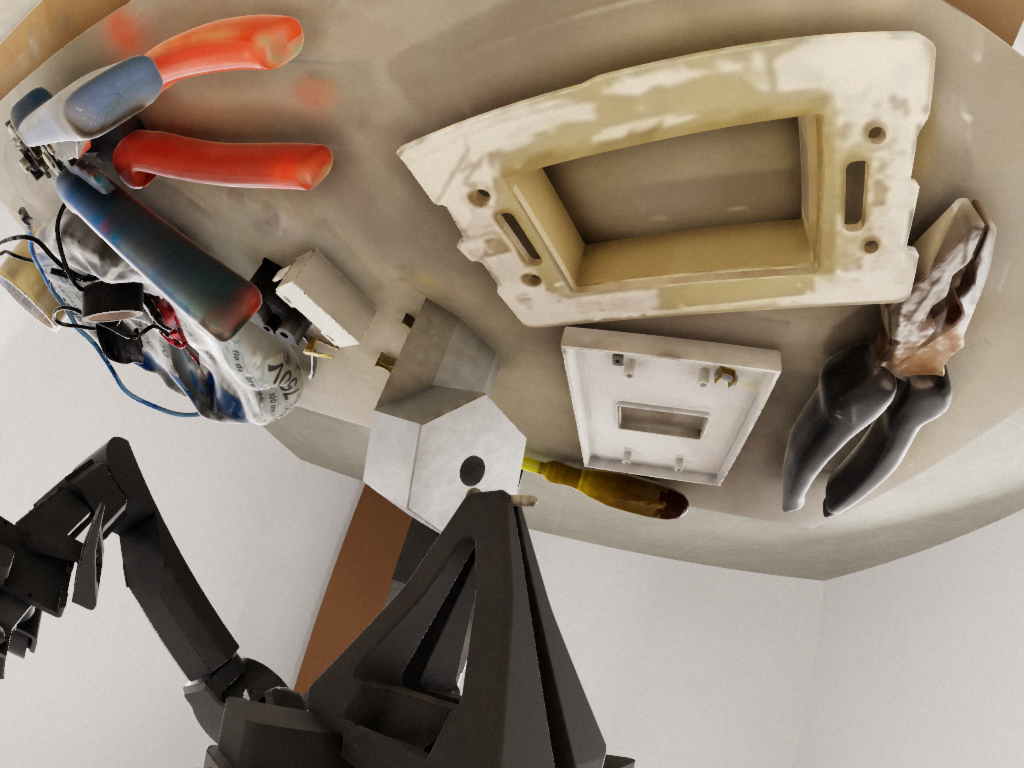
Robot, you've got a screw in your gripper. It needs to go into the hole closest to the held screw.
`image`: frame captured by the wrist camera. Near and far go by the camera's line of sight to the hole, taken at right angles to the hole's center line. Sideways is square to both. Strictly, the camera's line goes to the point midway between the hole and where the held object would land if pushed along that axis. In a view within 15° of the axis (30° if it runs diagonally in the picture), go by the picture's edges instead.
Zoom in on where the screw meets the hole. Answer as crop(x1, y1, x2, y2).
crop(350, 360, 570, 580)
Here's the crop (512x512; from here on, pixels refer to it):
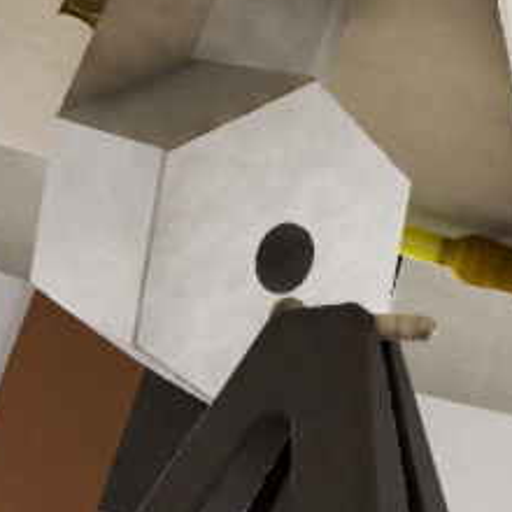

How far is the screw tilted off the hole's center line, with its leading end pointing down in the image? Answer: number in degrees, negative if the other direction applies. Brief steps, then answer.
Leading end at x=281, y=320
20 mm back along its center line: x=403, y=327
If it were straight, that would be at x=386, y=365
The difference has a component of 41.1 px up in the image
At about 8.51 px/mm, that's 41.1 / 8.51 = 4.8 mm
Its rear end leans asin(4.8 / 20) = 14° that way, so its leading end points down in the image
Final answer: +14

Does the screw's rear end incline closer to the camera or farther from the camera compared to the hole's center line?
Farther

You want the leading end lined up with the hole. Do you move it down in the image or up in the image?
Up

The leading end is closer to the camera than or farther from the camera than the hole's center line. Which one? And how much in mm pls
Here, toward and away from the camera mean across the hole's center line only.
Closer, 6.6 mm

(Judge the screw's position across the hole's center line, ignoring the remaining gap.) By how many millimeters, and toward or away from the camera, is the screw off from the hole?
6.6 mm toward the camera.

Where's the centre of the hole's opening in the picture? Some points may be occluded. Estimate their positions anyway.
x=285, y=258

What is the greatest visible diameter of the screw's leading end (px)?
48 px

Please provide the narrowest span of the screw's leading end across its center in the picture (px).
34 px

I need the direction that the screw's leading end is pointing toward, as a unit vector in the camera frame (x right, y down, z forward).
[-0.77, 0.12, 0.62]

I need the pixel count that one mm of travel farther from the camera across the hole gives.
5.4

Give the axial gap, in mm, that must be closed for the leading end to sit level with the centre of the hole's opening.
11.9 mm

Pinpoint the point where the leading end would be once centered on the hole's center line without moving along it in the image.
x=338, y=277

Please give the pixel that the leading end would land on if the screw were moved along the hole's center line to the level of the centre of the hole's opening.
x=229, y=297
